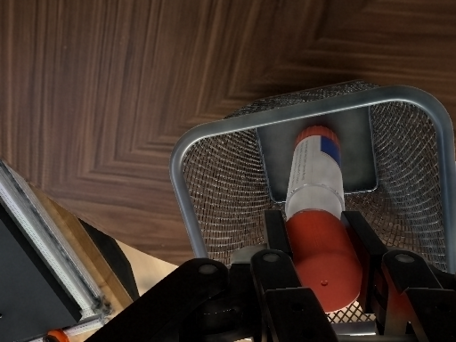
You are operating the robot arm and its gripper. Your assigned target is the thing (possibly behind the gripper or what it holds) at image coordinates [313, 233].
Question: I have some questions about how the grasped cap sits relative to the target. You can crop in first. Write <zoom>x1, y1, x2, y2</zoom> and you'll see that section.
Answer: <zoom>240, 180, 370, 310</zoom>
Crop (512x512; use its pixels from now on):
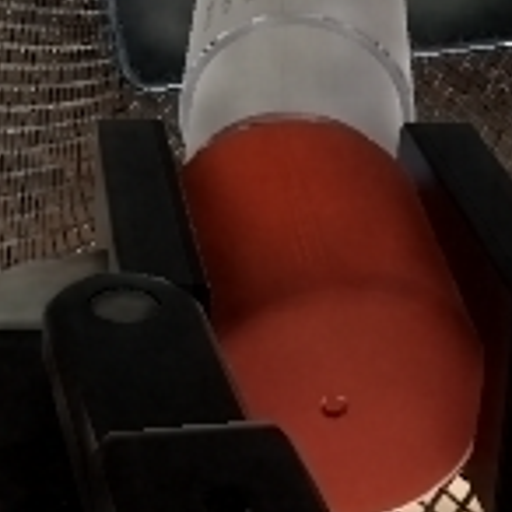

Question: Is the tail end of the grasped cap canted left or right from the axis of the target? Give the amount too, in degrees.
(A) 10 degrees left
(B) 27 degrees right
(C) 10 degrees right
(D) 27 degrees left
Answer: C

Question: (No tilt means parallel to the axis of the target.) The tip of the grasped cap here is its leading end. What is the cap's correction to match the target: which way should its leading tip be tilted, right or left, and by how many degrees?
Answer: Right, 10 degrees

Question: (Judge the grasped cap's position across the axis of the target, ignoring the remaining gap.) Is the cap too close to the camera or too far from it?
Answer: Too close

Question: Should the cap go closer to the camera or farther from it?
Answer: Farther

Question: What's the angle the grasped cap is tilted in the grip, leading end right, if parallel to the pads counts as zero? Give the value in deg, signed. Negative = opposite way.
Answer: 0

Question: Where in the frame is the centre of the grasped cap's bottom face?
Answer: [285, 239]

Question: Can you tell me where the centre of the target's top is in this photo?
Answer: [291, 209]

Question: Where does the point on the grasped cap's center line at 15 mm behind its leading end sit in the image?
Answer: [312, 330]

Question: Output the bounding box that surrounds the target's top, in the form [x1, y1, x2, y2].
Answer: [178, 110, 408, 302]

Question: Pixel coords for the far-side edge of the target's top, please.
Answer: [287, 303]

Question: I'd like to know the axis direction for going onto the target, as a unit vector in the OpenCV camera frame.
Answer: [0.20, -0.41, 0.89]

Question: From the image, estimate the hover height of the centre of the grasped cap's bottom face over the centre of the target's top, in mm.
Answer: 7.8

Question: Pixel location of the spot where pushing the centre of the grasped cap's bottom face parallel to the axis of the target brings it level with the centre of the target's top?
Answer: [287, 196]

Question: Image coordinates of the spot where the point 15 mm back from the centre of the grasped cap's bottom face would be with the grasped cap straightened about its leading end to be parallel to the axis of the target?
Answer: [282, 331]

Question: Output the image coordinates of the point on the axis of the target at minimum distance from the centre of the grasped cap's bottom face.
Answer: [289, 252]
